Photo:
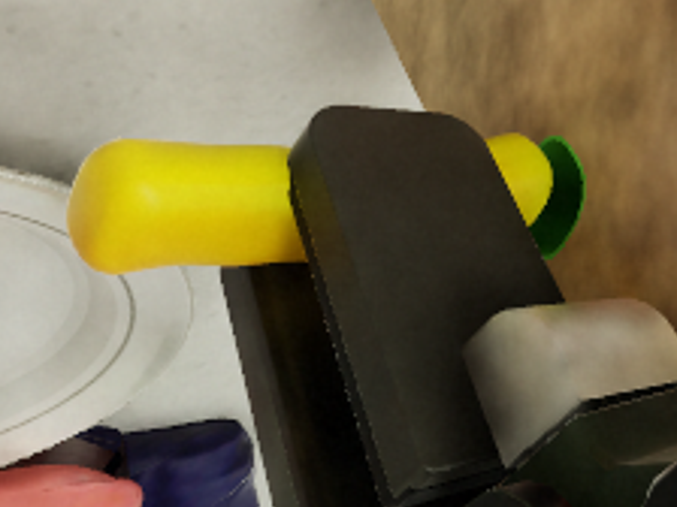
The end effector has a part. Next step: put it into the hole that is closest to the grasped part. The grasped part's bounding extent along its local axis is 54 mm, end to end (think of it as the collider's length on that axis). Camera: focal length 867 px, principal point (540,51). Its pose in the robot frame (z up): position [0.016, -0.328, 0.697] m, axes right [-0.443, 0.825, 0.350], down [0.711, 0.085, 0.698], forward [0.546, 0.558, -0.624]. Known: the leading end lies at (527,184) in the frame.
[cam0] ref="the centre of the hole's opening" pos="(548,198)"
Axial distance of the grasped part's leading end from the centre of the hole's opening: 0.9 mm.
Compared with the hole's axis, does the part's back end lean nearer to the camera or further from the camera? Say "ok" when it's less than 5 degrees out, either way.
nearer
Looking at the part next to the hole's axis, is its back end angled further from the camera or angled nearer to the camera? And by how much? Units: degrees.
nearer, 11 degrees
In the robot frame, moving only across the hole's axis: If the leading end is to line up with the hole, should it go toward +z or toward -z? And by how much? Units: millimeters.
+z, 4 mm
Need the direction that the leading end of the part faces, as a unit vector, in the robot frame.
[0.12, 0.98, -0.15]
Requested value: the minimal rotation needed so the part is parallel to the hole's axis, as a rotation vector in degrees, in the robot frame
[9, 0, 7]
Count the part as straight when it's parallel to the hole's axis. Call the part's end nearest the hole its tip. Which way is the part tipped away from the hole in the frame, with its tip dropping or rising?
rising
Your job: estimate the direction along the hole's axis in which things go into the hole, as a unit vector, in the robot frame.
[0.00, 1.00, 0.00]
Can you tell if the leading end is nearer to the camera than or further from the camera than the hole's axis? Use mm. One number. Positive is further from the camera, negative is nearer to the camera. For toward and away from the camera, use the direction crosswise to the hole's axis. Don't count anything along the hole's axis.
+4
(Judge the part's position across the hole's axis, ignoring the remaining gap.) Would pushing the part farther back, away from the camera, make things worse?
Yes
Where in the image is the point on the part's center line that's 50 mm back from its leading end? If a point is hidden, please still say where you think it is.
(131,209)
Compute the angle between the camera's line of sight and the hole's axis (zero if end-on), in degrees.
55 degrees
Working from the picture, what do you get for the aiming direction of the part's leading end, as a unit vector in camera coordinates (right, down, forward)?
[0.70, 0.07, 0.71]
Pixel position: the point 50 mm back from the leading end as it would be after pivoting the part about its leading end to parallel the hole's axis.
(105,185)
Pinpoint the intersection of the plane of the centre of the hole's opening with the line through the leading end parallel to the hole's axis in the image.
(533,184)
